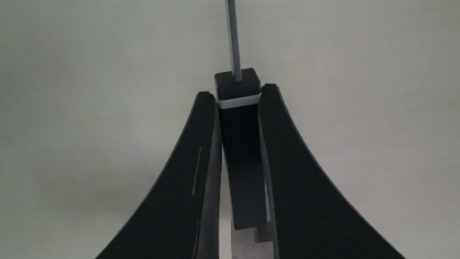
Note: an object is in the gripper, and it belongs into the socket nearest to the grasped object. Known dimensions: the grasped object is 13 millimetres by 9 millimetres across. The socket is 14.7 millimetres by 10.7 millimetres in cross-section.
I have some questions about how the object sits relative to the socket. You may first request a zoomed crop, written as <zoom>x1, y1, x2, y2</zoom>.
<zoom>170, 109, 320, 259</zoom>
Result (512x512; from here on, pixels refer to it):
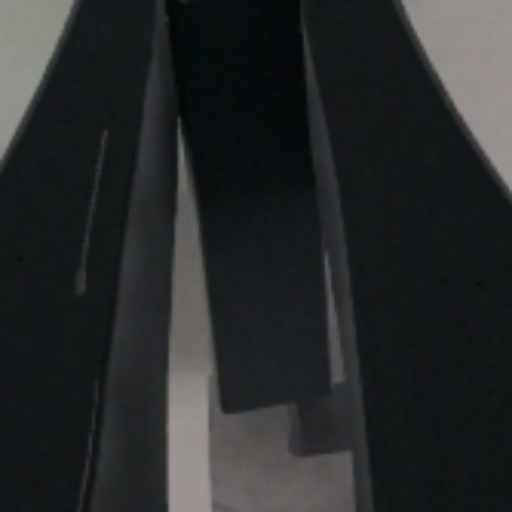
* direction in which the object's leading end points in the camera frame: [0.09, 0.81, 0.58]
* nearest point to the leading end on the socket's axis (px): [330, 346]
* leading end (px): [271, 381]
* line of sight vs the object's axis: 41.2°
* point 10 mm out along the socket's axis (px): [333, 359]
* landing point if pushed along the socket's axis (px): [289, 449]
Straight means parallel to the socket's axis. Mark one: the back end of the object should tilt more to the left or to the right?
left
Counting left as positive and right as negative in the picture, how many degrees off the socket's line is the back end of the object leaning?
-6.4°
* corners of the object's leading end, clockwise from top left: [209, 362], [317, 342], [336, 400], [222, 422]
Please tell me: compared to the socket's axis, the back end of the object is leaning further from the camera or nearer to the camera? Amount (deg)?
1.4° nearer
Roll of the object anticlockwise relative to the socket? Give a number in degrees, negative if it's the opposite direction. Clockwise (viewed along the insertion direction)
8.2
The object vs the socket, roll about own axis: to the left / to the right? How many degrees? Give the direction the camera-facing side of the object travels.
8.2° right
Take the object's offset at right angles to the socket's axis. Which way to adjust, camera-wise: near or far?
Far.
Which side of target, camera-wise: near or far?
Near.
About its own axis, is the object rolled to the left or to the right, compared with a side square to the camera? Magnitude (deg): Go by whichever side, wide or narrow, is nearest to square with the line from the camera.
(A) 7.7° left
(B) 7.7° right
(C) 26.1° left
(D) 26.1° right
B
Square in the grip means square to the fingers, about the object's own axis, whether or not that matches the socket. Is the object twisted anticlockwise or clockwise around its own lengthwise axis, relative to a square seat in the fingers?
anticlockwise
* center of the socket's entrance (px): [345, 415]
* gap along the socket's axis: 12 mm
